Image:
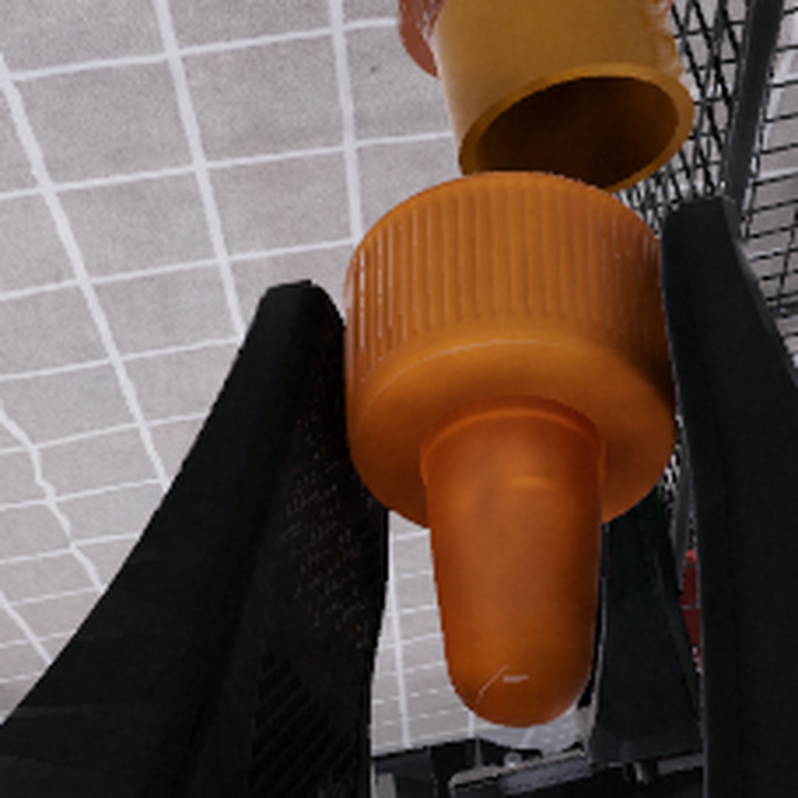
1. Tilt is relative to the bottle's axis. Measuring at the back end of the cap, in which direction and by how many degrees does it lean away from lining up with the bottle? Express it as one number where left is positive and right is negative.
+7°
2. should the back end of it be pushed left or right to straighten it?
right
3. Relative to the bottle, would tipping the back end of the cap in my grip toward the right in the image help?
Yes
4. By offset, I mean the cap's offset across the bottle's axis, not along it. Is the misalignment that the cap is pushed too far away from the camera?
No
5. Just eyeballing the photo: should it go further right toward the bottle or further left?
It should go further right.
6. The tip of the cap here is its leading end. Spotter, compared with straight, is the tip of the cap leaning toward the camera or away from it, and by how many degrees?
Away from the camera, 17°
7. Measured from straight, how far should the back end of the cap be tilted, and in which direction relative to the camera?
17°, away from the camera
